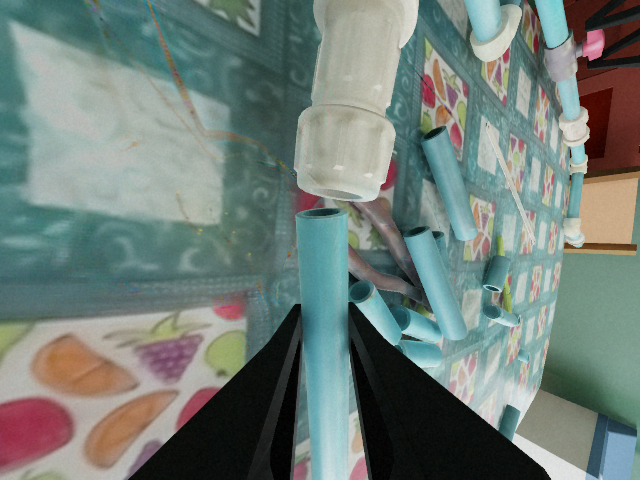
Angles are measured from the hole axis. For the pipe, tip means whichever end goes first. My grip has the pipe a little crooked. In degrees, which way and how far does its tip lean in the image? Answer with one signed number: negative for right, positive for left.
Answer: 11°
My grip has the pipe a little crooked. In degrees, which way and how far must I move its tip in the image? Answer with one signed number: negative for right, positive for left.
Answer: -11°
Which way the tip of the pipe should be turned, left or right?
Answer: It should be turned to the right.
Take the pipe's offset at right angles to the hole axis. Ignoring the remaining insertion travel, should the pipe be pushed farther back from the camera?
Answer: Yes.
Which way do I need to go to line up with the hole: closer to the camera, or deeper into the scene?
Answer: Deeper into the scene.
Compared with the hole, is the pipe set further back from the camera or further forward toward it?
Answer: Further forward
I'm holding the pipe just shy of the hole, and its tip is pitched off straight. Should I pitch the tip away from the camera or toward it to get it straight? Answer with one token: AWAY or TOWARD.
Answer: AWAY
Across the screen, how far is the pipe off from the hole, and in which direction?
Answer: 5 mm to the left
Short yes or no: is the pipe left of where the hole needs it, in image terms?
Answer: Yes
